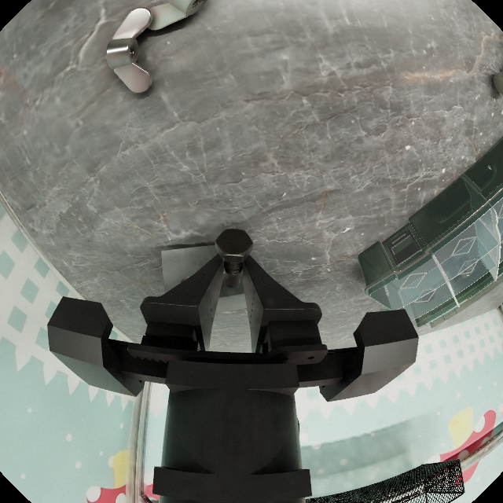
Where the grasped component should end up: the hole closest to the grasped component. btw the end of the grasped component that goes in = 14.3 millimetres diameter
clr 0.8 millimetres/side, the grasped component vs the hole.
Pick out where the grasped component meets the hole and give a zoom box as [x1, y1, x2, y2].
[180, 210, 280, 310]
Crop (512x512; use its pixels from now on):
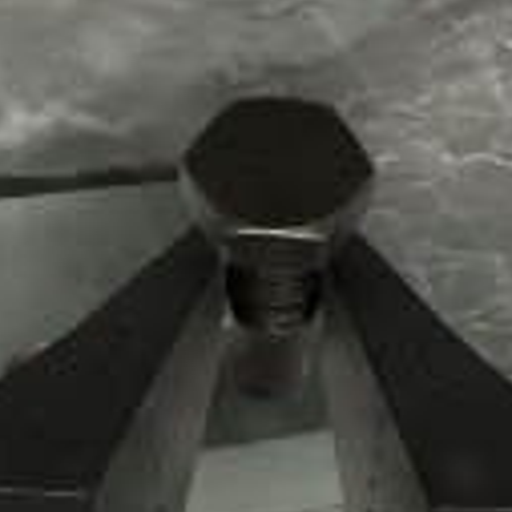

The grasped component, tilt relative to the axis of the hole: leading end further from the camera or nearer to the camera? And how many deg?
Further, 8°

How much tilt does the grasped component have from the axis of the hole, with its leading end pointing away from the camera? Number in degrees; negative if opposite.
+8

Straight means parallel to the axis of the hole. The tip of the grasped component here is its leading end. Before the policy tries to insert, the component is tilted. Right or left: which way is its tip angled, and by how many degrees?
Right, 4 degrees

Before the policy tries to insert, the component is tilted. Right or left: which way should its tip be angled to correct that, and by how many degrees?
Left, 4 degrees

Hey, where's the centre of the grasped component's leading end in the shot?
[273, 301]

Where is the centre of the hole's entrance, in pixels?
[259, 356]

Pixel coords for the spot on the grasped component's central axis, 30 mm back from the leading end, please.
[278, 178]

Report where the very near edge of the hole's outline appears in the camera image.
[252, 396]

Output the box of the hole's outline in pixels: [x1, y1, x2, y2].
[210, 316, 309, 397]

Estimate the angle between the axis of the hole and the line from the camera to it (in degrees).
36°

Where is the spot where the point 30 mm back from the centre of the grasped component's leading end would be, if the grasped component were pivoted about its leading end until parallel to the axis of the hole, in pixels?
[299, 158]

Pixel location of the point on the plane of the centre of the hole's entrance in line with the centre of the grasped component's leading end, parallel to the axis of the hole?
[263, 360]
